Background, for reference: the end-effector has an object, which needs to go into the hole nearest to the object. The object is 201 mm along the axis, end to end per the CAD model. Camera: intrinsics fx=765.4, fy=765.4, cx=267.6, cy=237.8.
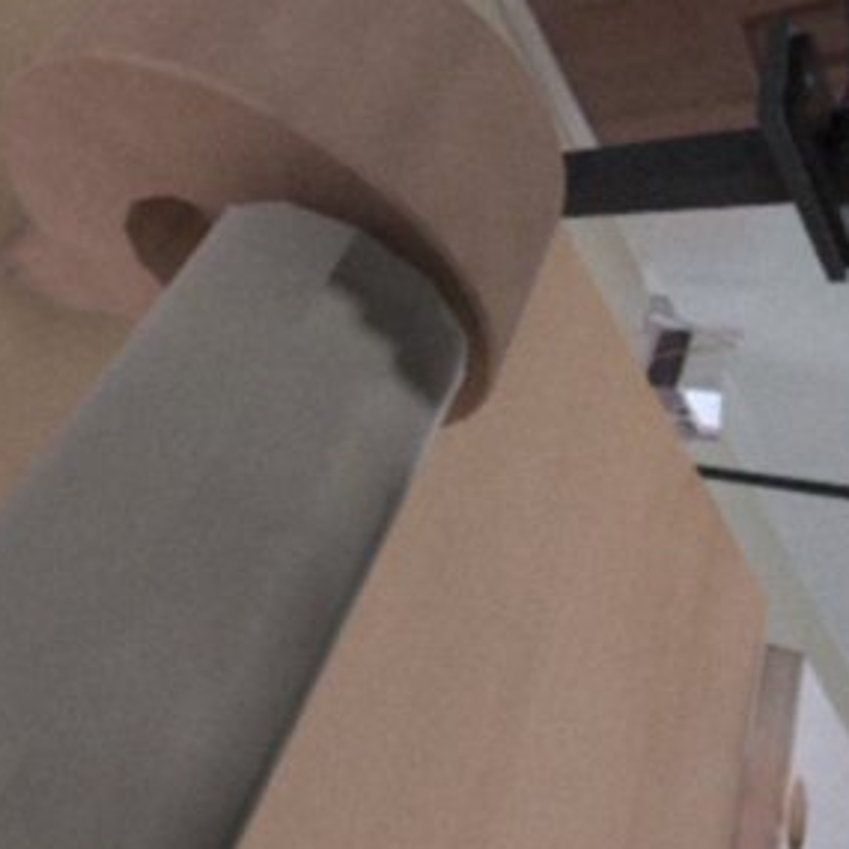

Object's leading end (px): (333, 302)
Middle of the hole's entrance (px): (223, 279)
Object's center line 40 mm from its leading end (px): (55, 739)
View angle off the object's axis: 62°
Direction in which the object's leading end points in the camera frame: [0.51, -0.70, 0.49]
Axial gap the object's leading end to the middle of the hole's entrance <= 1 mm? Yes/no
No
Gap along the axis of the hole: 4.1 mm
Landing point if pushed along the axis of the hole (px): (351, 269)
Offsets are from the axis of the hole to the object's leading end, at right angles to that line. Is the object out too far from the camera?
No
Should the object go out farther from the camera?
Yes
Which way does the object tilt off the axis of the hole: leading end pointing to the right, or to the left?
Right
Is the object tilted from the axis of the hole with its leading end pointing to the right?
Yes
